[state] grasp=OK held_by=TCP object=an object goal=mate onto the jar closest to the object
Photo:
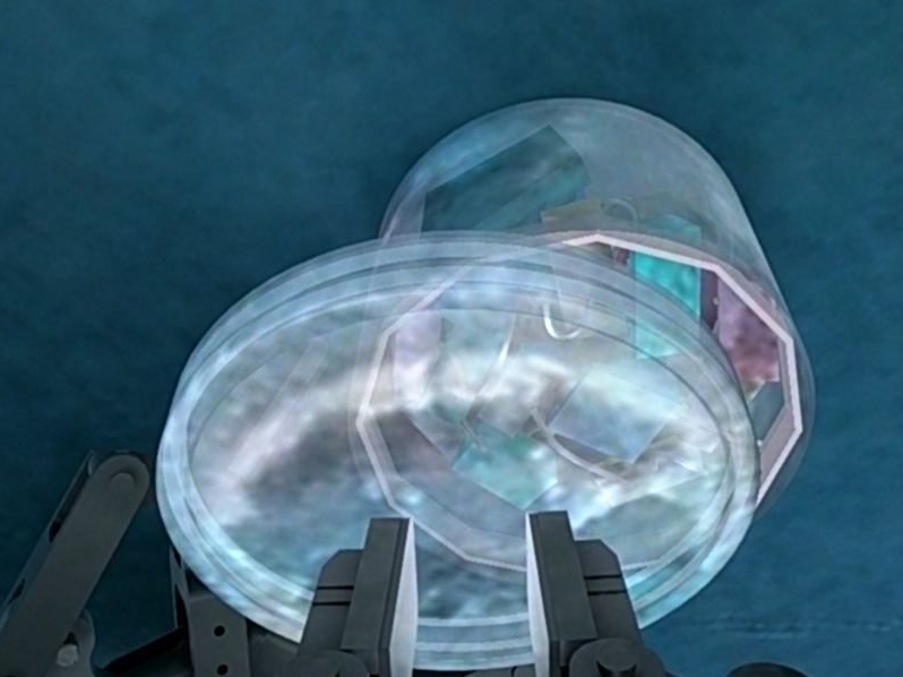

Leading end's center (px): (461, 456)
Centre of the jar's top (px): (580, 427)
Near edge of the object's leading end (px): (438, 230)
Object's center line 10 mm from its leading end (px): (462, 502)
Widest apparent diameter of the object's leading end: 572 px
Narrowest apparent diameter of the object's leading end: 385 px
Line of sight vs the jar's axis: 41.7 degrees
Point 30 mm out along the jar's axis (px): (593, 536)
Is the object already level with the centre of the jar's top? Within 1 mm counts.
No
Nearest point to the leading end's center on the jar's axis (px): (591, 519)
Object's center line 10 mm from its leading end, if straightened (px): (460, 497)
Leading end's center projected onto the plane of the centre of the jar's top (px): (464, 367)
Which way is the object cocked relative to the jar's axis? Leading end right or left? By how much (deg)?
Left, 1.1 degrees
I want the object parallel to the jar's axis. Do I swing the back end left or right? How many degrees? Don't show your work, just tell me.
Left, 1.1 degrees
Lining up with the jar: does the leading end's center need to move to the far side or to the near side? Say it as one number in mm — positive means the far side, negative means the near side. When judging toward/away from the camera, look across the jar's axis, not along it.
17.2
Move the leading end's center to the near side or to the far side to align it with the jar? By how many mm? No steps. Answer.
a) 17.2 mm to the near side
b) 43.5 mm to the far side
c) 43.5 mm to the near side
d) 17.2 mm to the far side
d
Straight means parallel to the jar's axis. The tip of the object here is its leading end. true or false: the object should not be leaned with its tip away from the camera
false
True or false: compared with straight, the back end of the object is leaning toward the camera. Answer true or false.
false
